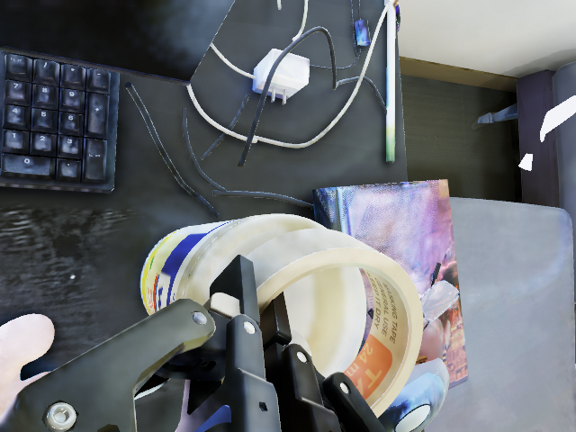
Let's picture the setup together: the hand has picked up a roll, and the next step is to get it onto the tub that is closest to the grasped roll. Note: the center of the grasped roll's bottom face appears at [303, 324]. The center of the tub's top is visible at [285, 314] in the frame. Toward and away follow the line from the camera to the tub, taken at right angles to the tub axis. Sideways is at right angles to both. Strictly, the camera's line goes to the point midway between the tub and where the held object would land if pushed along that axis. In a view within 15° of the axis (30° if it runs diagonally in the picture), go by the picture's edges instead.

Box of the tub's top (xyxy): [185, 216, 366, 418]
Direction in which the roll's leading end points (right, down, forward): [-0.36, -0.23, 0.91]
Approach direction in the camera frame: [-0.43, 0.06, 0.90]
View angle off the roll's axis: 36°
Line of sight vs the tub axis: 27°
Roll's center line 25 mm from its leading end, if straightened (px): [330, 334]
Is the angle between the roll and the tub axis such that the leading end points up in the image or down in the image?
Up
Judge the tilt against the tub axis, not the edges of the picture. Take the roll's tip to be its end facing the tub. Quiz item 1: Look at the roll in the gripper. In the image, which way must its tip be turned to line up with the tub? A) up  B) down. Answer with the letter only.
B
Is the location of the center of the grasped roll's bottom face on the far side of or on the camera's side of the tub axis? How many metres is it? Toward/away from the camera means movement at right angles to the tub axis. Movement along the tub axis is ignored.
Far side, 0.0007 m
